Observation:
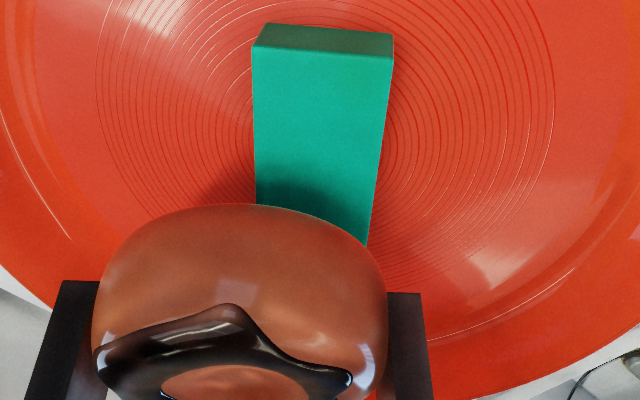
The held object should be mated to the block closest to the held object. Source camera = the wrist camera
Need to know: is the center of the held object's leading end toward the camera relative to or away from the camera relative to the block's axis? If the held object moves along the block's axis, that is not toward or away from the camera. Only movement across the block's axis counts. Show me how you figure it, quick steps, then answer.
Leading end at [251, 277], block at [314, 180]
Gap along the axis ≈ 15.2 mm
Pushed straight on, it lands at [263, 233]
Its miss has a component of 63.0 px away from the camera
Scale that way ≈ 3.24 px/mm
Offset = 63.0 / 3.24 = 19.4 mm
Answer: away
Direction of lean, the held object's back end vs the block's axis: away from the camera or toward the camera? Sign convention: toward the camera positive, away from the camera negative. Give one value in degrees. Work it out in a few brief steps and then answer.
Leading end at [251, 277]
20 mm back along its center line: [242, 364]
If it were straight, that would be at [230, 351]
The difference has a component of 13.0 px away from the camera
At about 2.96 px/mm, that's 13.0 / 2.96 = 4.4 mm
Its back end leans asin(4.4 / 20) = 13° that way, so its leading end points toward the camera
Answer: -13
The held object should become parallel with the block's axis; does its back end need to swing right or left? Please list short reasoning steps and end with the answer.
Leading end at [251, 277]
20 mm back along its center line: [242, 364]
If it were straight, that would be at [230, 351]
The difference has a component of 14.4 px right
At about 5.04 px/mm, that's 14.4 / 5.04 = 2.9 mm
Its back end leans asin(2.9 / 20) = 8° that way, so its leading end points left
Answer: left
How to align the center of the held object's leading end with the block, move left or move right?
right
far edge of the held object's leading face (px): [238, 330]
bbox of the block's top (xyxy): [248, 45, 395, 280]
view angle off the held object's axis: 60 degrees
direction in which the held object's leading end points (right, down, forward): [0.00, -0.78, 0.62]
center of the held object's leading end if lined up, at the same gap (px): [306, 223]
